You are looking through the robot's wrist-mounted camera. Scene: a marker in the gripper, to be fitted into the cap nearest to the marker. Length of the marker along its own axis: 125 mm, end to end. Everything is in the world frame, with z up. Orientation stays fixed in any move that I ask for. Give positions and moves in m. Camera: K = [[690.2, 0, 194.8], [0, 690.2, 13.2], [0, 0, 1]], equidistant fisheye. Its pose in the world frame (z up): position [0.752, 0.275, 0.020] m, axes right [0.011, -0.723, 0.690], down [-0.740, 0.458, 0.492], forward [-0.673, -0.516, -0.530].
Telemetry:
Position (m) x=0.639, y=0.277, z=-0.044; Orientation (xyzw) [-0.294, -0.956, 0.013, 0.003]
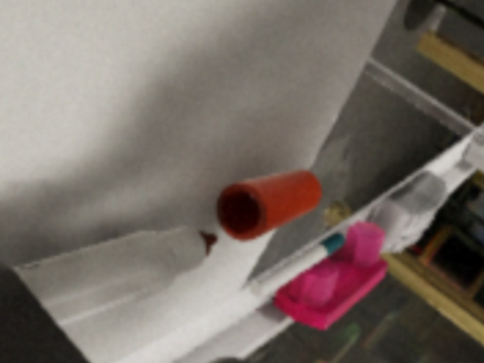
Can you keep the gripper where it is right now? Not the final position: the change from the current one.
x=0.000, y=0.000, z=0.000
